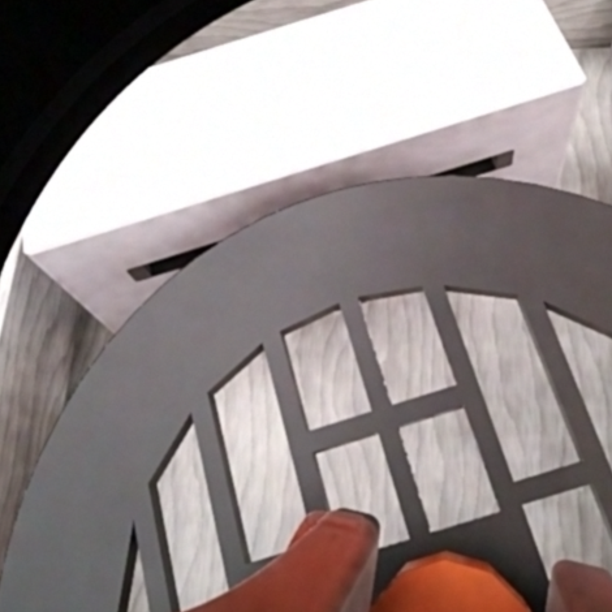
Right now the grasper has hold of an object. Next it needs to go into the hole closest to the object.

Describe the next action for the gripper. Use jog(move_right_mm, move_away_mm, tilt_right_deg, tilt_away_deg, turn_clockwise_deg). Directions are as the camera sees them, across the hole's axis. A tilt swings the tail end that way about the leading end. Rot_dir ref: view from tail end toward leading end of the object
jog(-0.2, 22.0, 1, -7, 3)
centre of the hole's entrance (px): (322, 216)
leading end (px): (318, 199)
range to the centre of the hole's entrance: 18.5 cm
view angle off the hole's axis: 65 deg
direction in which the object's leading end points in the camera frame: [-0.26, -0.86, 0.43]
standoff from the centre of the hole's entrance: 6.8 mm
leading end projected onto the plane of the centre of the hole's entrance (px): (309, 169)
